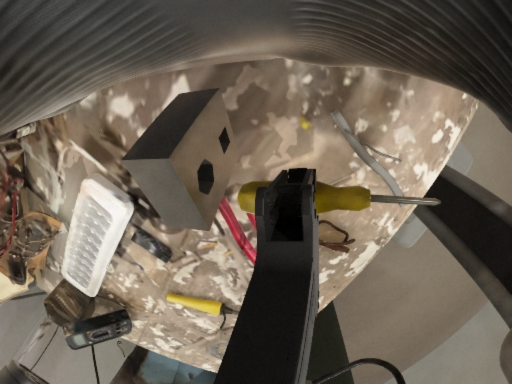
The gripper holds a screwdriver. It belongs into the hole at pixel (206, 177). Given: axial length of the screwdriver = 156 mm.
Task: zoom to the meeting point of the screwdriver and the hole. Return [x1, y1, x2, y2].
[170, 60, 410, 300]
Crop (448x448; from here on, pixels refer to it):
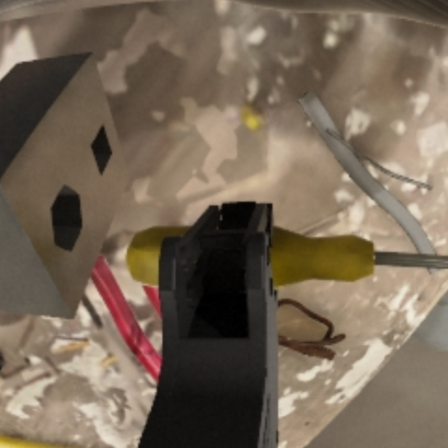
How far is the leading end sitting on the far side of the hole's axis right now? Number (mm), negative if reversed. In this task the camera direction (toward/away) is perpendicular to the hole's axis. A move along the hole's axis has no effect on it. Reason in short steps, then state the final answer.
Leading end at (131,257), hole at (67,218)
Gap along the axis ≈ 20.9 mm
Pushed straight in, it lands at (86,255)
Its miss has a component of 20.4 px away from the camera
Scale that way ≈ 1.06 px/mm
Offset = 20.4 / 1.06 = 19.2 mm
Answer: 19.2
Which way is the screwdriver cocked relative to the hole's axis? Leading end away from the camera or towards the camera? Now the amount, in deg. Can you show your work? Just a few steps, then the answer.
If it were straight, the screwdriver would be seen about 70° from end-on
It's seen about 66° from end-on
Its tail end leans 70 - 66 = 4° towards the camera, so its leading end points away from the camera
Answer: 4° away
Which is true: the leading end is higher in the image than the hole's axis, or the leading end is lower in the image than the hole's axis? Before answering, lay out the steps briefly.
Leading end at (131,257), hole at (67,218)
Gap along the axis ≈ 20.9 mm
Pushed straight in, it lands at (86,255)
Its miss has a component of 35.9 px down in the image
Scale that way ≈ 2.39 px/mm
Offset = 35.9 / 2.39 = 15.0 mm
Answer: lower
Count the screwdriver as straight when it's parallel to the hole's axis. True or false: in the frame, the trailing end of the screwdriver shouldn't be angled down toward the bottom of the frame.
False
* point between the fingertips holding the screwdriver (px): (252,250)
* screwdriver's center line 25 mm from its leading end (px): (188,258)
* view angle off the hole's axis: 62°
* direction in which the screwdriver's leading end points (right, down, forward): [-0.94, 0.00, 0.35]
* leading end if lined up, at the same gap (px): (115,219)
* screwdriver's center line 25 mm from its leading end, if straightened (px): (189,261)
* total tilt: 5°
